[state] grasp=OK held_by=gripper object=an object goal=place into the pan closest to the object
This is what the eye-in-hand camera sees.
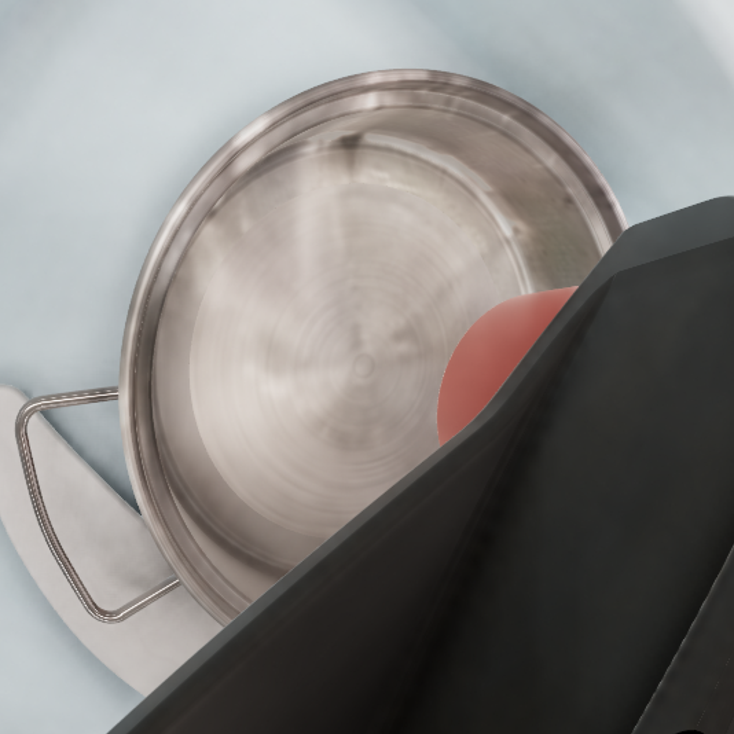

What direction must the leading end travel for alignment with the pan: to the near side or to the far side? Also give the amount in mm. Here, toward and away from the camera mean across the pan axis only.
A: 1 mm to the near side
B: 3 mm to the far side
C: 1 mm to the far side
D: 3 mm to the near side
A

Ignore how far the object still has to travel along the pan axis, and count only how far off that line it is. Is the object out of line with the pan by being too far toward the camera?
No

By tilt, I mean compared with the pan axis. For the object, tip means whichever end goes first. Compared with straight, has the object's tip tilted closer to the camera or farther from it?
Farther from the camera.

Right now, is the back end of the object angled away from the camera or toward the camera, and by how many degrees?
Toward the camera, 3 degrees
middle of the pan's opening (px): x=442, y=391
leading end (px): x=534, y=407
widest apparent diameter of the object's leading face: 229 px
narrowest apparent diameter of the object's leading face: 181 px
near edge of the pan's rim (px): x=145, y=305
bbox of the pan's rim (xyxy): [136, 85, 642, 670]
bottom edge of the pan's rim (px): x=381, y=672

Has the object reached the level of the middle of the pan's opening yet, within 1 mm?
no
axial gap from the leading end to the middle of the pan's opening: 21 mm
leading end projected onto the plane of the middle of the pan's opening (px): x=451, y=386
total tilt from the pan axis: 3°
